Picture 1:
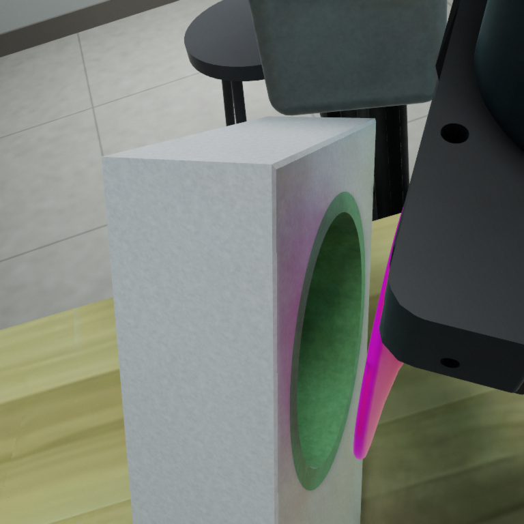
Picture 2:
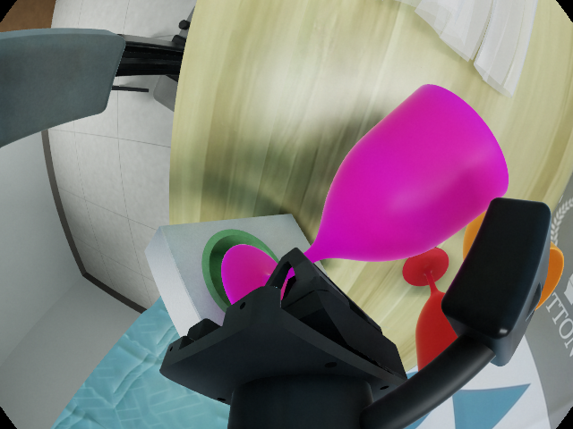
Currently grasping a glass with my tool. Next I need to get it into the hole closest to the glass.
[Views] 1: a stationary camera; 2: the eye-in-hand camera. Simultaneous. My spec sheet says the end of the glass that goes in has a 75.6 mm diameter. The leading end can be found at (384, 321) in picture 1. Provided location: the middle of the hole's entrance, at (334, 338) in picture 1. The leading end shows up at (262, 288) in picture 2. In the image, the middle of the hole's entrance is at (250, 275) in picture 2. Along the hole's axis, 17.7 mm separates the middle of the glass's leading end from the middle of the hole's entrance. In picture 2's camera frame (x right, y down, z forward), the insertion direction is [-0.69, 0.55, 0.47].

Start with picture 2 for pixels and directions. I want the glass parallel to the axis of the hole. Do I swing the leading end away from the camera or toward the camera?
away

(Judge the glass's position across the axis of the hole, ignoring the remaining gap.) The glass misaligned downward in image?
Yes

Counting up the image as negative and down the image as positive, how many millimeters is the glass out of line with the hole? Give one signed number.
+13.3 mm

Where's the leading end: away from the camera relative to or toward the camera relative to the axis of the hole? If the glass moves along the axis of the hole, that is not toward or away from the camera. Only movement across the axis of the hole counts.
toward

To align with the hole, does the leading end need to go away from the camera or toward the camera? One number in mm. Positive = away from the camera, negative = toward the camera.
15.5
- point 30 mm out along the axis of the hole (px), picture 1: (432, 351)
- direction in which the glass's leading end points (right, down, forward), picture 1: [-0.94, -0.20, 0.27]
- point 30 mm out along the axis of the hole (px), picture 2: (274, 259)
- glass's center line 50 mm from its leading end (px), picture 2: (314, 253)
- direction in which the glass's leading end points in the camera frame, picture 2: [-0.73, 0.58, 0.36]
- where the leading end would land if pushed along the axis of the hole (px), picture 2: (248, 296)
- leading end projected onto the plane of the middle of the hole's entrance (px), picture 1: (323, 314)
